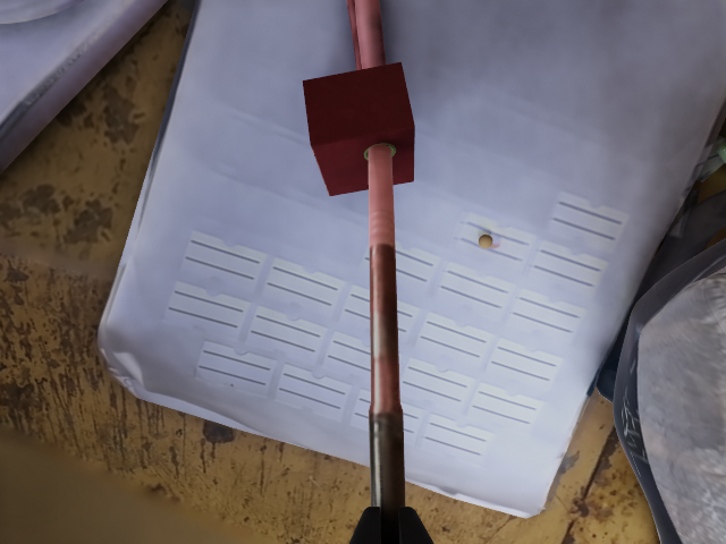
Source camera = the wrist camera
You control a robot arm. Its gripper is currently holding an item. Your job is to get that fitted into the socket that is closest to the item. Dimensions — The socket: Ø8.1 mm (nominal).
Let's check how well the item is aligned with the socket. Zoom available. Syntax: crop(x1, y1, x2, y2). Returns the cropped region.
crop(310, 110, 440, 240)
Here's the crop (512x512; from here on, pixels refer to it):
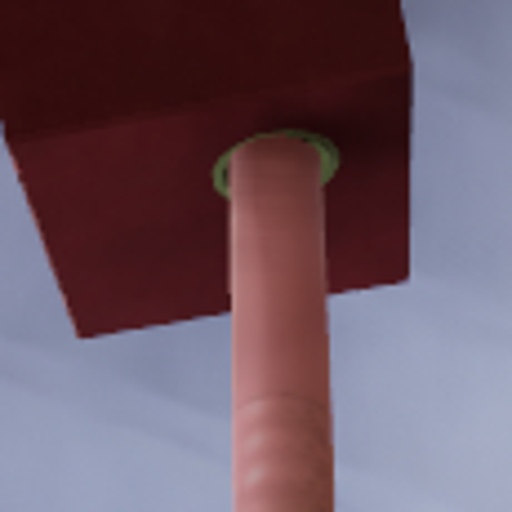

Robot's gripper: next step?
Swing the item's tail end 7.5° to the right and 2.5° further from the camera, pivoting on its leading end. Shift the item 4.4 mm further from the camera. Then push it straight in.

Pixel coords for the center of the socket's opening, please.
[276, 168]

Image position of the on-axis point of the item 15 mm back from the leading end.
[279, 332]

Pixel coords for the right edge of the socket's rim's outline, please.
[329, 158]

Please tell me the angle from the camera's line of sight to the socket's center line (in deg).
57.8

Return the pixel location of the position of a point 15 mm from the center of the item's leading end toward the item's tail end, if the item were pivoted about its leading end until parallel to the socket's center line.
[307, 332]

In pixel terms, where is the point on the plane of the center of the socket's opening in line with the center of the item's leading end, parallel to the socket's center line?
[272, 135]

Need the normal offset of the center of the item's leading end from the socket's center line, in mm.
4.4
